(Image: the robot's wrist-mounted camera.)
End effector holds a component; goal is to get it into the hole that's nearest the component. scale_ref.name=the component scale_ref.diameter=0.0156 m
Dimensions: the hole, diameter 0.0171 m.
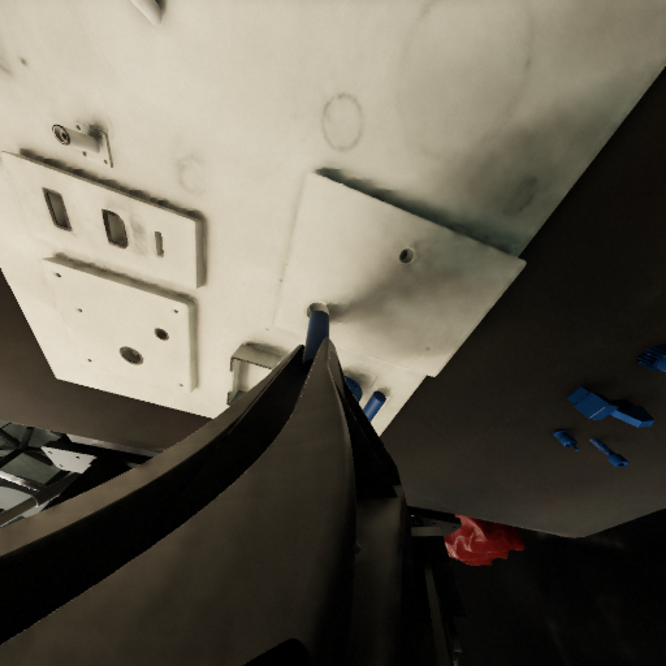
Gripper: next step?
Tilt the component's tail end 6.5 degrees left and 9.4 degrees towards the camera, pivoting on its leading end. Shift the component 2.7 mm left and 1.7 mm towards the camera. Then guide it straight in.
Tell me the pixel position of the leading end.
[319, 318]
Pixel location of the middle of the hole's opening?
[317, 312]
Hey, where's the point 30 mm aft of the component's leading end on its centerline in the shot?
[317, 345]
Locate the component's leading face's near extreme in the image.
[322, 310]
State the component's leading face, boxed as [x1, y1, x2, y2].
[309, 310, 329, 326]
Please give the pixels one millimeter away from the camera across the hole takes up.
1.2
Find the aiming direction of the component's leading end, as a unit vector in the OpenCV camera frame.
[0.00, -0.64, 0.77]
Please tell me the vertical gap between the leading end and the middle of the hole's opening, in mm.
5.2 mm
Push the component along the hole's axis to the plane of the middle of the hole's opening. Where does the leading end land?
[320, 315]
